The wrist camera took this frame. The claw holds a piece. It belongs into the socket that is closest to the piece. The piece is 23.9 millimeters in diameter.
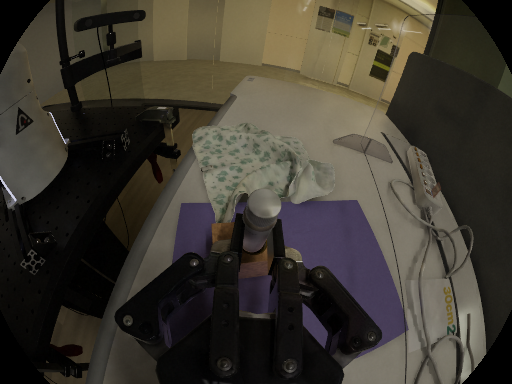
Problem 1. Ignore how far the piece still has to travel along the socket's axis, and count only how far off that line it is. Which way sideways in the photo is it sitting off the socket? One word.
left

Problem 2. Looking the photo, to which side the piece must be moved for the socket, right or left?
Right

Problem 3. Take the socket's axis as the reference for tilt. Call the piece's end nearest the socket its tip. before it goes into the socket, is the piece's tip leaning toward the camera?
no

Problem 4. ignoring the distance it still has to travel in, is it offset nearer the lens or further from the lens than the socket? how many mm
nearer the lens, 8.8 mm

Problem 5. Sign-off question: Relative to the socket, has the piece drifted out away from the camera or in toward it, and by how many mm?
In toward the camera, 8.8 mm

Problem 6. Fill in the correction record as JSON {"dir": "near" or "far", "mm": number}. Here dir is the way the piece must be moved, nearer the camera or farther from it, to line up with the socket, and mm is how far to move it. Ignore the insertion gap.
{"dir": "far", "mm": 8.8}

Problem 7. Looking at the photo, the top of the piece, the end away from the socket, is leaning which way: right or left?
right

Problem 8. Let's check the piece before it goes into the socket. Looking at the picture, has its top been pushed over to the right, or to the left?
Right
